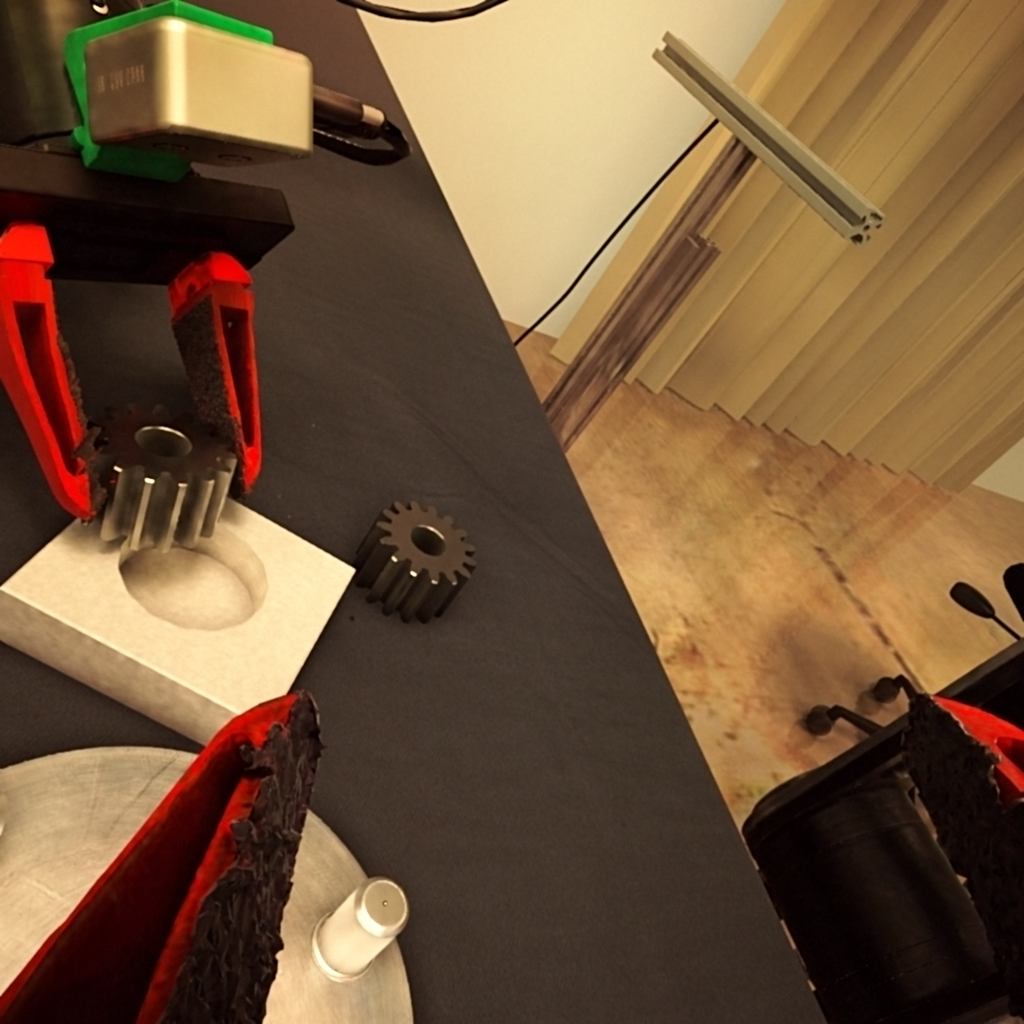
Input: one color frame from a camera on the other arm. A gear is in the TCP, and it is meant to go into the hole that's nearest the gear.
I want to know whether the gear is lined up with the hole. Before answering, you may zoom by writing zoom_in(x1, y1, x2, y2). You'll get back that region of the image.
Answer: zoom_in(0, 320, 410, 730)
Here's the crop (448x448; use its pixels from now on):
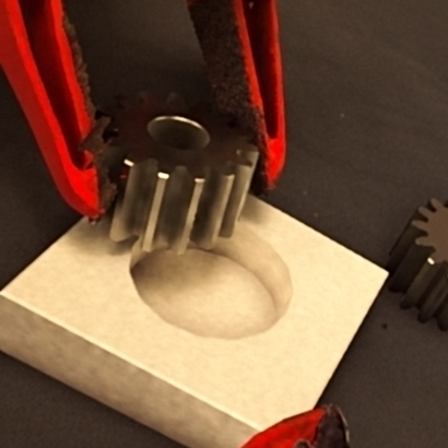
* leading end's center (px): (161, 206)
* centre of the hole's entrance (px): (214, 274)
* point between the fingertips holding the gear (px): (176, 189)
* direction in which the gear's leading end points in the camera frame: [-0.40, 0.78, 0.48]
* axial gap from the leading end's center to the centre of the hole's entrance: 5.7 mm
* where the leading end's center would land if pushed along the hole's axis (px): (156, 220)

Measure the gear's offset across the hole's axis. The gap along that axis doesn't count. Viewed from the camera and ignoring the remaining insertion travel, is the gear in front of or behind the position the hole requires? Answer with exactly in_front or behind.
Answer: behind

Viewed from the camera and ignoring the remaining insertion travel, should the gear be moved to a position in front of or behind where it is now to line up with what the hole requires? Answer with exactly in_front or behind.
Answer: in_front

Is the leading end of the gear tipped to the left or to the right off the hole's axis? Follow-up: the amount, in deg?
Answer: 6 degrees right

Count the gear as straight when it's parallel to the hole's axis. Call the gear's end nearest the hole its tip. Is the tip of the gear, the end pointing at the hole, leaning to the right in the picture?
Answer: Yes

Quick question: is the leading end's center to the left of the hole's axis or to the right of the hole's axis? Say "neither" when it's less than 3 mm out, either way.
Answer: left

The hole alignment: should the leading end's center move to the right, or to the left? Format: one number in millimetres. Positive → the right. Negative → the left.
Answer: 20.2

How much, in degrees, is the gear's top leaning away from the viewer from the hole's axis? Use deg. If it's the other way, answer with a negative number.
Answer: 7

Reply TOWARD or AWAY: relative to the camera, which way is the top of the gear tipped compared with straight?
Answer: AWAY
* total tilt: 10 degrees
